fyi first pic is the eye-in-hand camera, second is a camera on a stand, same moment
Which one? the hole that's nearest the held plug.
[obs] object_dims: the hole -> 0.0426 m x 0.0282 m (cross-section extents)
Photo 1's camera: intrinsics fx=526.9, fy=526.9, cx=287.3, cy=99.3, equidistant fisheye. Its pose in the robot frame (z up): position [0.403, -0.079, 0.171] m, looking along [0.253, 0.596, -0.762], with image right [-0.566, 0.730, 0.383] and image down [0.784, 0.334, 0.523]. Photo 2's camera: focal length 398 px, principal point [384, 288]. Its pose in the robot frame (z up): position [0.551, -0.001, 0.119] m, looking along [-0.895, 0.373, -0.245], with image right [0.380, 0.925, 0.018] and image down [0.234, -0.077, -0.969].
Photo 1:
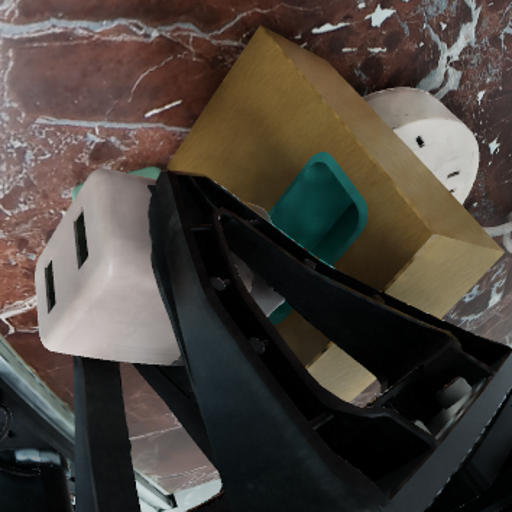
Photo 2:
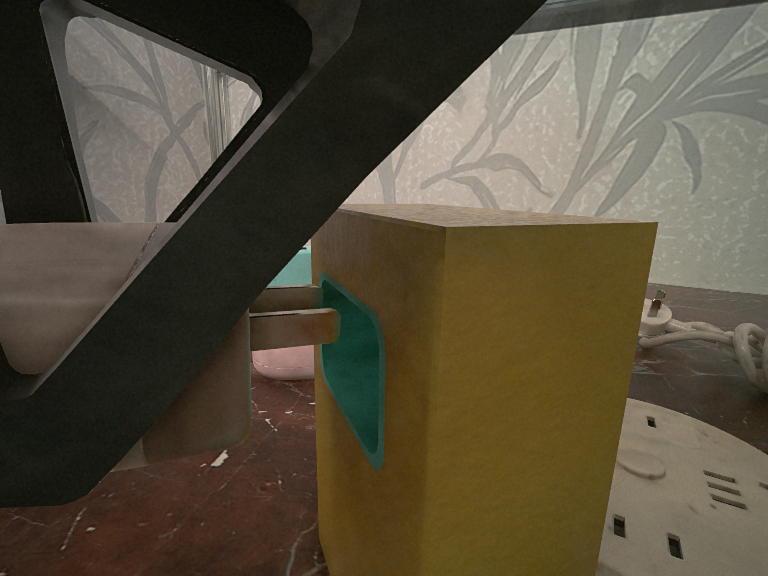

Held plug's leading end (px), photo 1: [282, 294]
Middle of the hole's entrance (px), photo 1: [296, 239]
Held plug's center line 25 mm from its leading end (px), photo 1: [205, 286]
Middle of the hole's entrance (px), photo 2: [344, 354]
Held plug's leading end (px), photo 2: [330, 311]
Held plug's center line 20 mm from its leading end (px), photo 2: [217, 319]
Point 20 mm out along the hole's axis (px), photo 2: [251, 368]
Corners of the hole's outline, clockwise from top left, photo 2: [320, 275], [379, 325], [377, 468], [322, 372]
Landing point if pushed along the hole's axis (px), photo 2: [357, 308]
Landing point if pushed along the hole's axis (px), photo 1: [296, 296]

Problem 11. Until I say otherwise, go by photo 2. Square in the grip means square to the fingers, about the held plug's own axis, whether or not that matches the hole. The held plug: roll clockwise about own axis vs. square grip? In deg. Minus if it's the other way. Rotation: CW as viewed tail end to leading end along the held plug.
2

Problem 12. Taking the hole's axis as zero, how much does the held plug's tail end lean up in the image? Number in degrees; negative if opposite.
2

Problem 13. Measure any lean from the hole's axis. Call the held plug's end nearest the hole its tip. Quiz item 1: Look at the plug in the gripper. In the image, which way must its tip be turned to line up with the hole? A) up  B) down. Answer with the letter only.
A

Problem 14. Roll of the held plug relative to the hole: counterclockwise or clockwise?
Clockwise

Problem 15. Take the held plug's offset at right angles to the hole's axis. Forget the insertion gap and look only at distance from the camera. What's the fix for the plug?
Move it away from the camera.

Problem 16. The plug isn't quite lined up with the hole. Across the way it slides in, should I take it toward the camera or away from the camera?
away
